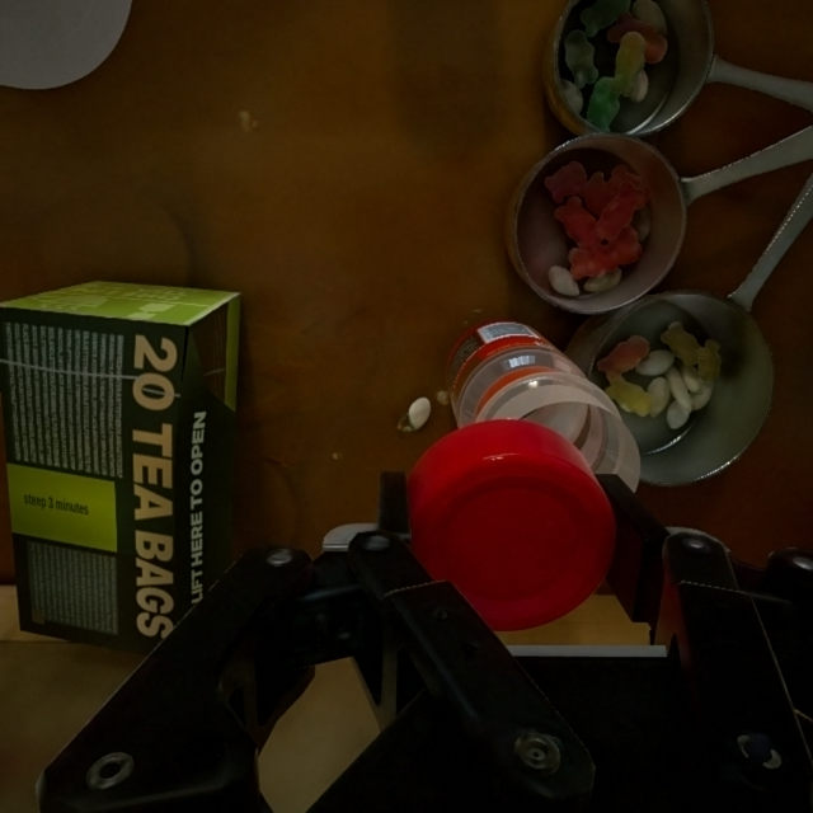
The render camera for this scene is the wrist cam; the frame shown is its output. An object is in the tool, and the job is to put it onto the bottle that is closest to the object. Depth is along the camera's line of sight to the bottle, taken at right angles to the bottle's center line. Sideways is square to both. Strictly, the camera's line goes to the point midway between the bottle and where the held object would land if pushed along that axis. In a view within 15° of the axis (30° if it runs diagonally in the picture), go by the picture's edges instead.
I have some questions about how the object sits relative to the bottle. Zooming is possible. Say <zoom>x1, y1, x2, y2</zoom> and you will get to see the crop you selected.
<zoom>280, 230, 750, 700</zoom>
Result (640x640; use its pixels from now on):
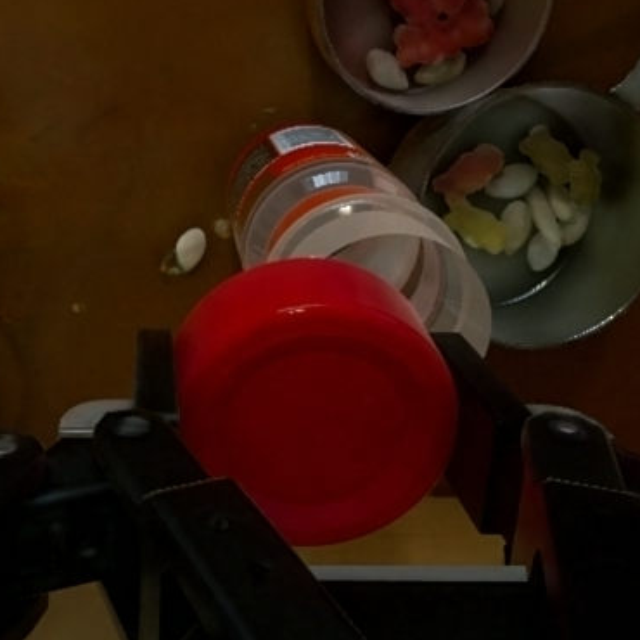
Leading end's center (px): [298, 378]
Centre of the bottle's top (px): [368, 301]
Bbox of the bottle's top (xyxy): [266, 204, 469, 392]
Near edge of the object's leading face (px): [242, 270]
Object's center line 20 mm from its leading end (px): [315, 437]
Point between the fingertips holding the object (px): [293, 369]
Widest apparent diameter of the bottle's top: 207 px
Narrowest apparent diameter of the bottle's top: 186 px
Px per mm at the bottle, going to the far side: 3.8
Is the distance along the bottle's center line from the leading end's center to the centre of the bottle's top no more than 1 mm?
No
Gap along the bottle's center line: 35 mm
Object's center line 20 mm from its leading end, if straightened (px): [315, 429]
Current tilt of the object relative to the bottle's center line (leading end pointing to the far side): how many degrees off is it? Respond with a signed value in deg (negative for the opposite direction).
-4.1
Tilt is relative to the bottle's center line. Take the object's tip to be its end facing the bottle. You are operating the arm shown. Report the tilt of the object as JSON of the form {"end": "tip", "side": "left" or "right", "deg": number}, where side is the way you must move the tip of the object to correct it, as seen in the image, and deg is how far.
{"end": "tip", "side": "left", "deg": 1.8}
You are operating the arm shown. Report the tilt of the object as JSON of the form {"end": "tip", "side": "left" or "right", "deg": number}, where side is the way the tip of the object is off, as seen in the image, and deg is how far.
{"end": "tip", "side": "right", "deg": 1.8}
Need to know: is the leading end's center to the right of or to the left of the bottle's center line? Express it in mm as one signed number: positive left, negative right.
+21
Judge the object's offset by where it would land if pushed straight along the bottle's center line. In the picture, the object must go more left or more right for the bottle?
More right
